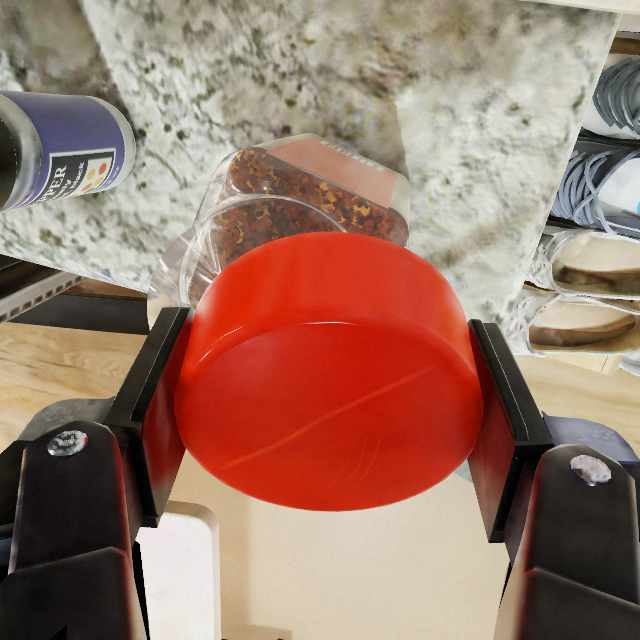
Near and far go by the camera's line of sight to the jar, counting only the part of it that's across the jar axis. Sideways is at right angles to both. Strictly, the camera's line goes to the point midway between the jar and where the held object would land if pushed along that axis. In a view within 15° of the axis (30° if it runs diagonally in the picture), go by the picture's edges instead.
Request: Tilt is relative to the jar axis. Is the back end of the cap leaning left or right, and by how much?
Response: Right, 15°
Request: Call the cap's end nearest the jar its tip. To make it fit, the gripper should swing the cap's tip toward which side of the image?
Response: Right
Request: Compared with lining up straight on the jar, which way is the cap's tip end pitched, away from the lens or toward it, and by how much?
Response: Toward the lens, 16°
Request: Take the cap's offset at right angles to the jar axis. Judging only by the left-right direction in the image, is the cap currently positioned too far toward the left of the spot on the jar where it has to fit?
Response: No
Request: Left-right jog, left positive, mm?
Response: 17 mm
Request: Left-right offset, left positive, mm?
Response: -17 mm
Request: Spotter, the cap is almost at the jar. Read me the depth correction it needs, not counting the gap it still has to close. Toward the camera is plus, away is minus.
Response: -9 mm
